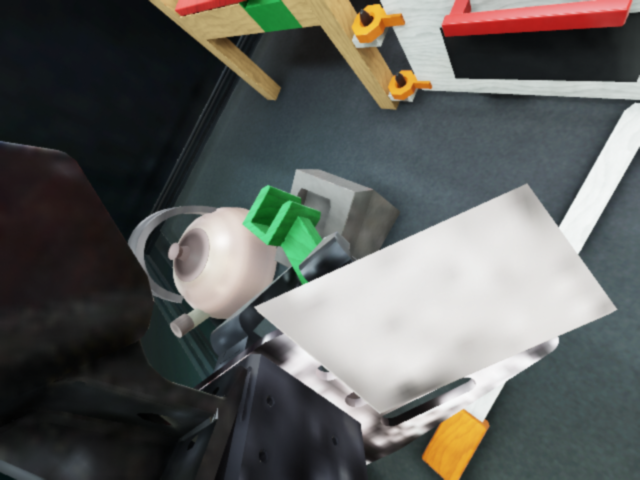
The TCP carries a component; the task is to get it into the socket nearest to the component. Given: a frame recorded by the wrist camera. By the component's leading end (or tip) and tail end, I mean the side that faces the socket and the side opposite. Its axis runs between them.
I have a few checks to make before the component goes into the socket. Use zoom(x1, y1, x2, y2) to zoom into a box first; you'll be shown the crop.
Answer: zoom(230, 140, 370, 280)
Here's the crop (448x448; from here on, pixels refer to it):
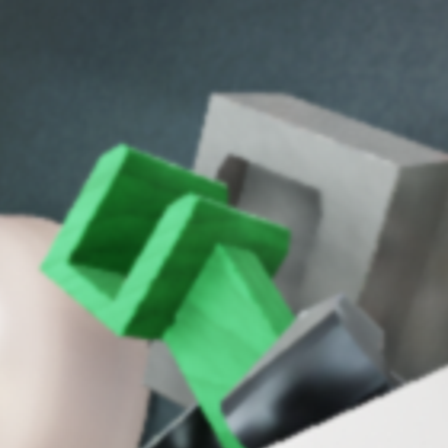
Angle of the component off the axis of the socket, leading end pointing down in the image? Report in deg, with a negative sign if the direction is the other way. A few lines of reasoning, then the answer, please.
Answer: Leading end at (225, 264)
30 mm back along its center line: (146, 244)
If it were straight, that would be at (138, 285)
The difference has a component of 38.1 px up in the image
At about 5.29 px/mm, that's 38.1 / 5.29 = 7.2 mm
Its tail end leans asin(7.2 / 30) = 14° that way, so its leading end points down in the image
=> 14
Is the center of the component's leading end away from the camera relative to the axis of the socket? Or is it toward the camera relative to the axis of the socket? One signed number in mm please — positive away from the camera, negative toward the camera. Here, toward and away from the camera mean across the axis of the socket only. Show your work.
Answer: Leading end at (225, 264), socket at (254, 242)
Gap along the axis ≈ 15.3 mm
Pushed straight in, it lands at (262, 255)
Its miss has a component of 4.4 px toward the camera
Scale that way ≈ 3.68 px/mm
Offset = 4.4 / 3.68 = 1.2 mm
=> -1.2
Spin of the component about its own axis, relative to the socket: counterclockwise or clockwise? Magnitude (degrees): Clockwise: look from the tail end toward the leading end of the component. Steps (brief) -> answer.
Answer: Across its leading end, its midline runs from (192, 319) to (259, 208)
Matched to the socket, that would run from (200, 324) to (250, 203)
So it's rolled about 10° clockwise
=> Clockwise, 10 degrees
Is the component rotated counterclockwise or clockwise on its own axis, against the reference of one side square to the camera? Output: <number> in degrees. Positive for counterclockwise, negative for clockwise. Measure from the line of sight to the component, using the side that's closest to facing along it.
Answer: -20
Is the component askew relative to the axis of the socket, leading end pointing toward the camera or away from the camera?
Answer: Away
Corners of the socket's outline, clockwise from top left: (222, 150), (328, 193), (287, 333), (188, 285)
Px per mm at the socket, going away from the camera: 3.7
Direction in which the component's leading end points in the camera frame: [0.45, 0.08, 0.89]
